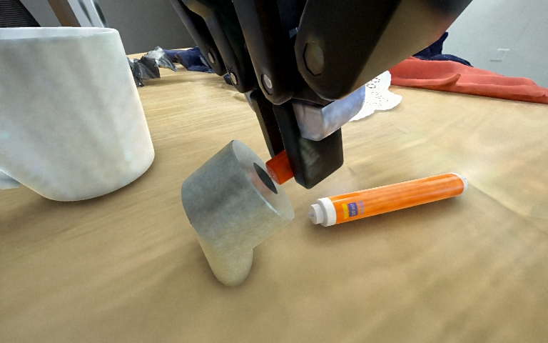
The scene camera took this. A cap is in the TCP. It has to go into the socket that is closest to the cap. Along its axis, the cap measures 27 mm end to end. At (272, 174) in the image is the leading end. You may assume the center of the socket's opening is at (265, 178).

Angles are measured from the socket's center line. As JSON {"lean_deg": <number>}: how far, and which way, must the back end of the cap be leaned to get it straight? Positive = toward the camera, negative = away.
{"lean_deg": 24}
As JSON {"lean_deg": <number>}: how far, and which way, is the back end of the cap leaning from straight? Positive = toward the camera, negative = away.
{"lean_deg": -24}
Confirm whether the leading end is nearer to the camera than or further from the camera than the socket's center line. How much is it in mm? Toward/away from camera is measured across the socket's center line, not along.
0 mm
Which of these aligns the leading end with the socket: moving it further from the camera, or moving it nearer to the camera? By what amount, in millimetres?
0 mm
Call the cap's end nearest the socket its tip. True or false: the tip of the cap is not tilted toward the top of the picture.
False
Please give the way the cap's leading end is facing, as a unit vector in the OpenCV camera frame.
[-0.81, 0.52, -0.26]
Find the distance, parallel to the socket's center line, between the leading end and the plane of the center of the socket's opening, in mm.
3 mm
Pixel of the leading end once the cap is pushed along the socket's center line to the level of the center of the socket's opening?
(266, 178)
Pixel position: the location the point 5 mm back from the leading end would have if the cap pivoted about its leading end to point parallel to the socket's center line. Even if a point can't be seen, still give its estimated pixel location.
(281, 167)
